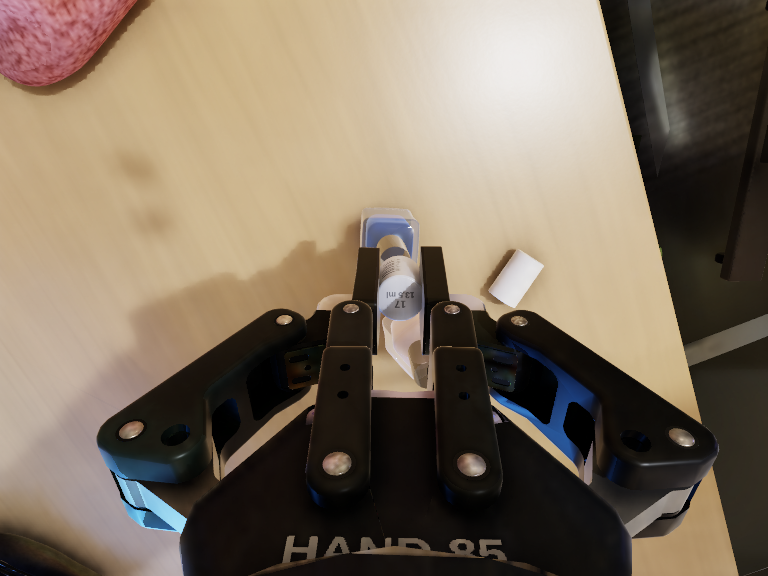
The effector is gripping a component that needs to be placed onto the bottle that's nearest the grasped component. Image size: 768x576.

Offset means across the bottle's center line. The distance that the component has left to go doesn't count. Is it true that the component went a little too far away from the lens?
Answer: Yes
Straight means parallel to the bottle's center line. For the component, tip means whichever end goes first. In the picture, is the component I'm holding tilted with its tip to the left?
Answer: No
